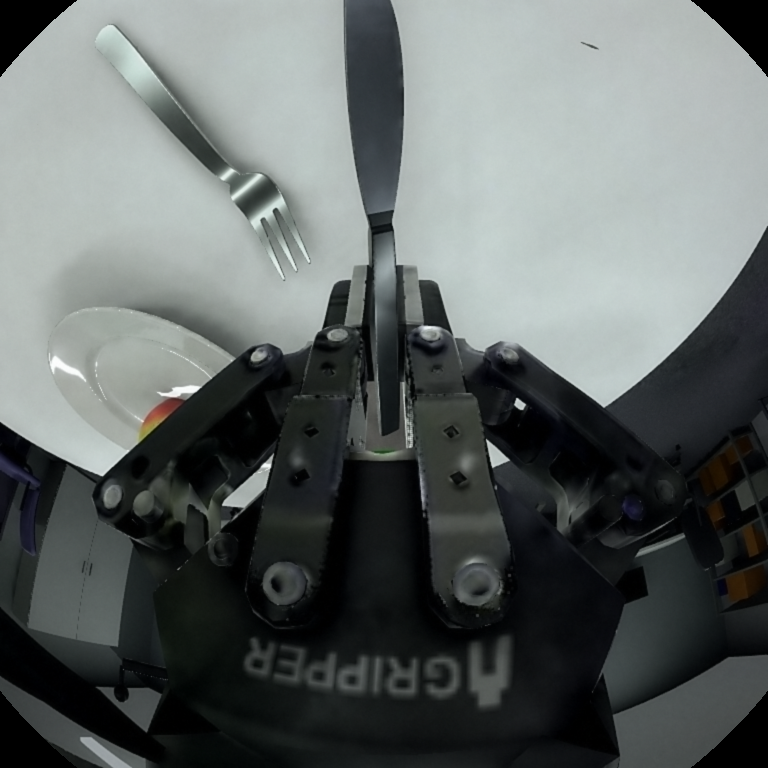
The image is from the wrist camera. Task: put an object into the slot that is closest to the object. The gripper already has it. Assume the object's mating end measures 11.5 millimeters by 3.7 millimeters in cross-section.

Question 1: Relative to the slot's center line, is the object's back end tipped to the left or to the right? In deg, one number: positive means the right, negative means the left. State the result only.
-1
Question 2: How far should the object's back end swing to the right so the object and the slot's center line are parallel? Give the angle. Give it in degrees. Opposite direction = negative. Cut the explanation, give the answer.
1
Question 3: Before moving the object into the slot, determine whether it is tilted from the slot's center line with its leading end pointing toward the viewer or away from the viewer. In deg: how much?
toward, 5 deg
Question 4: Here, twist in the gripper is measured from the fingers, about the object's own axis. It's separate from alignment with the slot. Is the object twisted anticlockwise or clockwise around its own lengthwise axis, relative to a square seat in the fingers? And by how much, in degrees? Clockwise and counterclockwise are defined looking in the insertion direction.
anticlockwise, 28 deg
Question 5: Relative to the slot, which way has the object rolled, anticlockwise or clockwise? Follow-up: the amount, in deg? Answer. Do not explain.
anticlockwise, 26 deg
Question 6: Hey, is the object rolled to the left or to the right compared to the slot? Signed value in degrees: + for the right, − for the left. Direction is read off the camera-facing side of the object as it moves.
26
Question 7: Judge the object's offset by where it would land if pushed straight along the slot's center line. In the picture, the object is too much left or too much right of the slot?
Too much right
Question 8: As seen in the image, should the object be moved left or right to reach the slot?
Left
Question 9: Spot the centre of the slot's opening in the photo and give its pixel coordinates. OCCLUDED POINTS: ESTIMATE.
(383, 454)
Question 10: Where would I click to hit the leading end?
(389, 431)
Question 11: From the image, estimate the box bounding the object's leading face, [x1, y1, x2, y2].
[379, 425, 399, 437]
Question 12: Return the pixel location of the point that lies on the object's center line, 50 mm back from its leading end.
(386, 362)
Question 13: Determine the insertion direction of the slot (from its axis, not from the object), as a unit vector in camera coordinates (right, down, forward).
[0.02, 0.63, 0.77]
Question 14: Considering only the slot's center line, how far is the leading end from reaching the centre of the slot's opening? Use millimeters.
27.8 mm
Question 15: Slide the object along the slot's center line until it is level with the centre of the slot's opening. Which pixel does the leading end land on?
(389, 454)
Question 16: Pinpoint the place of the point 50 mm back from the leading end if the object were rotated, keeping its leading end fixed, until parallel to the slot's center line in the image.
(388, 369)
